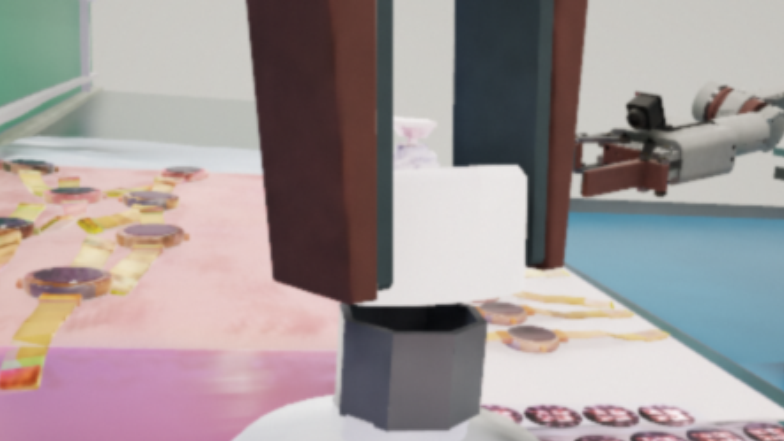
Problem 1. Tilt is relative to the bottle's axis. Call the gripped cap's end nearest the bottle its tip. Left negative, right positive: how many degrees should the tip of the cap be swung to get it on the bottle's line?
-8°

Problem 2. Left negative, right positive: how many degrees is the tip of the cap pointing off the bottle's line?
8°

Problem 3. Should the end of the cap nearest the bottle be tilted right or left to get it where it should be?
left

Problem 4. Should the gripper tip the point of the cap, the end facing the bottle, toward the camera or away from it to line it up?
Away from it

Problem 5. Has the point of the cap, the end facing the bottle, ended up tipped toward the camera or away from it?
Toward the camera

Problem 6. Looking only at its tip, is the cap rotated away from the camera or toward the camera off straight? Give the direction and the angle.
Toward the camera, 8°

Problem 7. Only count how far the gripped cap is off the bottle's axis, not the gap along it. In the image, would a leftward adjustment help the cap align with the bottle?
Yes

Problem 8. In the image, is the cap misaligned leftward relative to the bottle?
No

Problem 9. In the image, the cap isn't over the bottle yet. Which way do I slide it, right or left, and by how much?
Left, 3.2 mm
